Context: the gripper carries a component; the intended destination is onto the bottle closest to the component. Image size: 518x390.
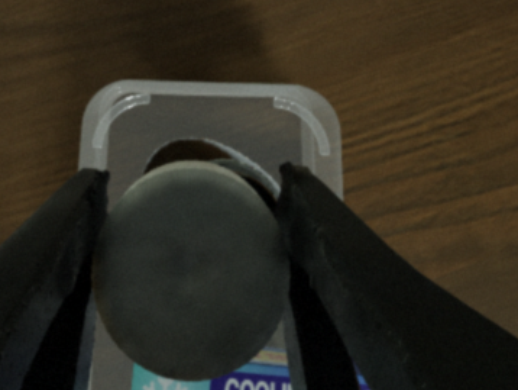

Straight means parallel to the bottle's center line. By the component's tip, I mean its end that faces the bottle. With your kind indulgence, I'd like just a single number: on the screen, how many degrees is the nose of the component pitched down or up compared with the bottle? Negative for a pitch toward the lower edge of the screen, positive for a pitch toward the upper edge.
+2°
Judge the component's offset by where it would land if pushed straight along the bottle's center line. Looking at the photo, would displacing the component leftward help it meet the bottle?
No
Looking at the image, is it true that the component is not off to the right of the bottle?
Yes
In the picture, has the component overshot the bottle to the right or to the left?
It has overshot to the left.
